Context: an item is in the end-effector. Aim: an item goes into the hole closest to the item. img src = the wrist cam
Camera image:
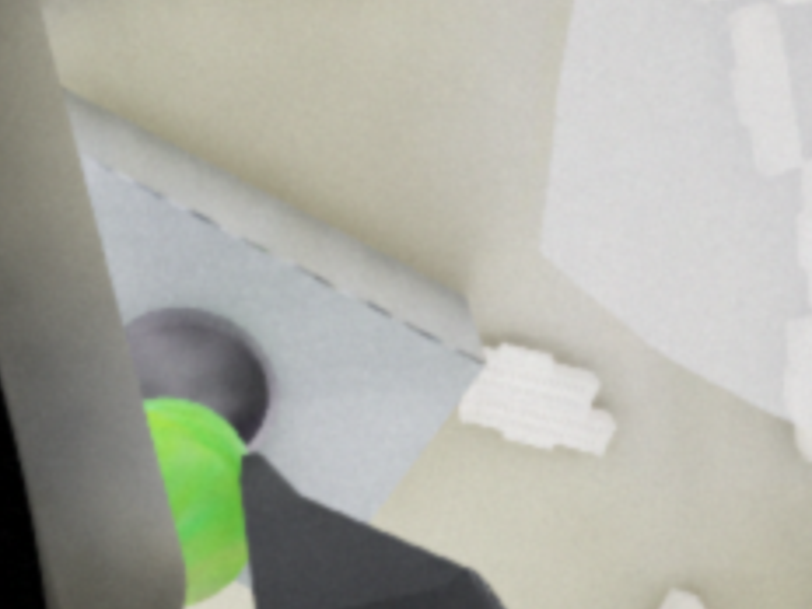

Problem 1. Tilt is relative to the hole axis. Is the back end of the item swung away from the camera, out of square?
No

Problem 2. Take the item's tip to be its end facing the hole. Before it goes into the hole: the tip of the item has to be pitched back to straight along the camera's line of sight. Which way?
Toward the lens

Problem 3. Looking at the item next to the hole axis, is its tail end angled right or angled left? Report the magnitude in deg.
4.9 degrees right

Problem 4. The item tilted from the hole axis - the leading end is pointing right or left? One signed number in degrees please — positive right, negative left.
-4.9

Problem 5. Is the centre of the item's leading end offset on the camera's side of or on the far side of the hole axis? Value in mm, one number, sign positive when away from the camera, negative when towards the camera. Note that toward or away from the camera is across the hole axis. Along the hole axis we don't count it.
7.6

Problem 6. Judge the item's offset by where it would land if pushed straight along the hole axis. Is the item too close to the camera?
No.
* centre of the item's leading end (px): (167, 476)
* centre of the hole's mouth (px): (186, 392)
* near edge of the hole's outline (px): (209, 321)
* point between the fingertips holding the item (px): (169, 506)
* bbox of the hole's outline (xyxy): [106, 317, 268, 464]
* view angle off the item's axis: 25.3 degrees
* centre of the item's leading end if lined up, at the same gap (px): (170, 438)
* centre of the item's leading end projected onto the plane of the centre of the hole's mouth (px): (183, 428)
